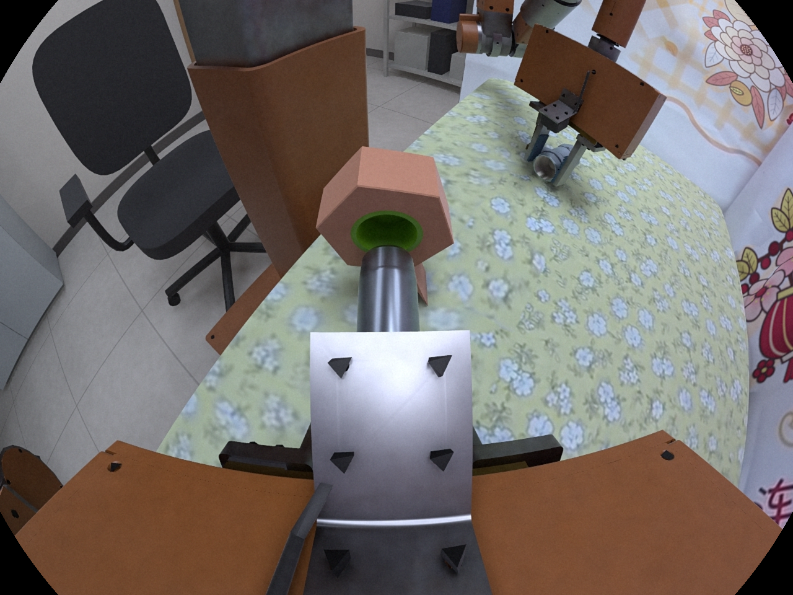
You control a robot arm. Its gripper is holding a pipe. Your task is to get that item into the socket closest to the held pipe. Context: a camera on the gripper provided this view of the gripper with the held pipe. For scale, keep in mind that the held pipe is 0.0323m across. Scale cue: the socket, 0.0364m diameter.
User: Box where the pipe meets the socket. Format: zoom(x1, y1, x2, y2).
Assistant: zoom(300, 160, 490, 350)
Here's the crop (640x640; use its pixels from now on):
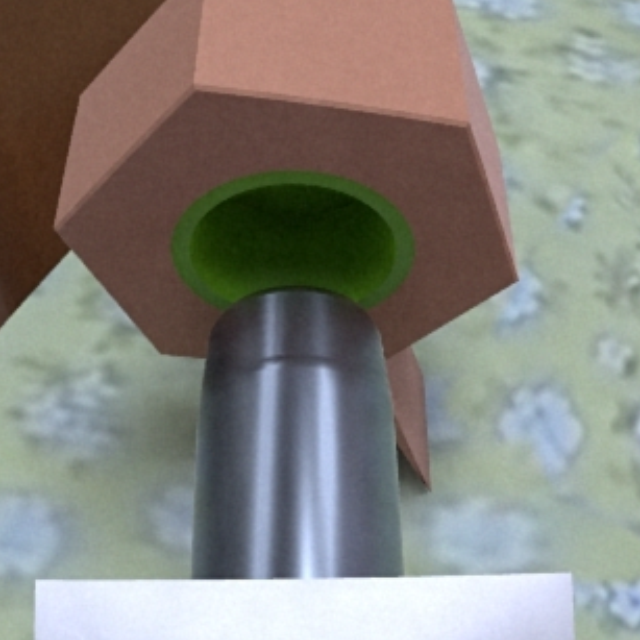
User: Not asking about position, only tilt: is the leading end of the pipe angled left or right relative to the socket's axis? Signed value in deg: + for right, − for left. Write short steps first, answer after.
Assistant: Leading end at (294, 336)
30 mm back along its center line: (296, 488)
If it were straight, that would be at (293, 491)
The difference has a component of 3.0 px right
At about 6.29 px/mm, that's 3.0 / 6.29 = 0.5 mm
Its tail end leans asin(0.5 / 30) = 1° that way, so its leading end points left
=> -1
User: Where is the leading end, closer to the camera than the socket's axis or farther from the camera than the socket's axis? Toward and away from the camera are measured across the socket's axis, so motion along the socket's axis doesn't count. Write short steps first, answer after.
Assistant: Leading end at (294, 336), socket at (292, 254)
Gap along the axis ≈ 13.1 mm
Pushed straight in, it lands at (295, 277)
Its miss has a component of 23.0 px farther from the camera
Scale that way ≈ 3.49 px/mm
Offset = 23.0 / 3.49 = 6.6 mm
=> farther
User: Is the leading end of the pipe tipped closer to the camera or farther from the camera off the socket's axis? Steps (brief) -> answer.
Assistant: Leading end at (294, 336)
30 mm back along its center line: (296, 488)
If it were straight, that would be at (293, 491)
The difference has a component of 2.9 px closer to the camera
At about 2.8 px/mm, that's 2.9 / 2.8 = 1.0 mm
Its tail end leans asin(1.0 / 30) = 2° that way, so its leading end points farther from the camera
=> farther
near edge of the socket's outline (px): (293, 183)
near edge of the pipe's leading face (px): (295, 282)
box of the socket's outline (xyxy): [189, 184, 396, 314]
